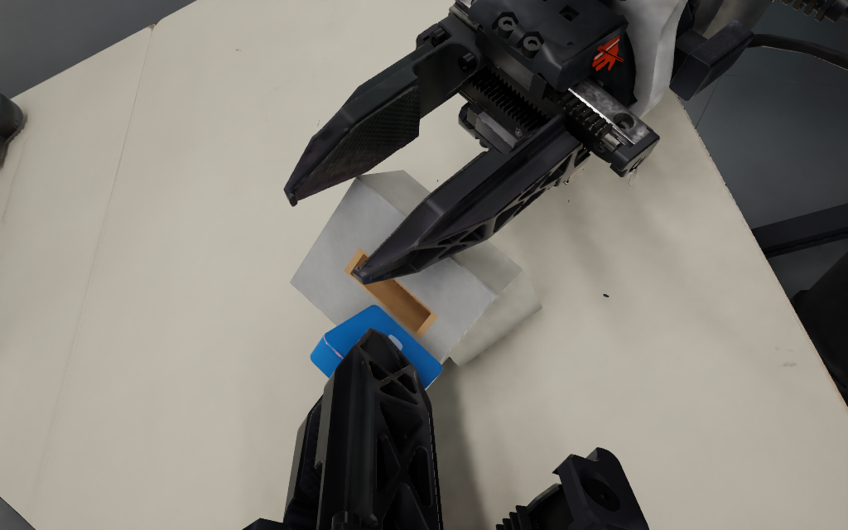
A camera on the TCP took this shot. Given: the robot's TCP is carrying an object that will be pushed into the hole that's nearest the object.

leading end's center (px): [402, 343]
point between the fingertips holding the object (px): [364, 347]
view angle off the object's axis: 36°
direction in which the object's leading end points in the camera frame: [0.42, -0.24, 0.87]
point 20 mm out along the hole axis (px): [363, 308]
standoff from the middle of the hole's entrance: 14 mm

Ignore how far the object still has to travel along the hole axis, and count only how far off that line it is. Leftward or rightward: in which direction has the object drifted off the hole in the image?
Rightward

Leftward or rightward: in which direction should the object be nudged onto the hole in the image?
Leftward

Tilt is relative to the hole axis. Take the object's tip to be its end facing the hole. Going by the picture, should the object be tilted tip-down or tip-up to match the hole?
tip-down

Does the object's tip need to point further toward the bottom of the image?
Yes

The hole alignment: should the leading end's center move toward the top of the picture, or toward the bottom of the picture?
up

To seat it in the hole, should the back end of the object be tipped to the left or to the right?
right

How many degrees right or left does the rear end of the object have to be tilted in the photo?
4° right.
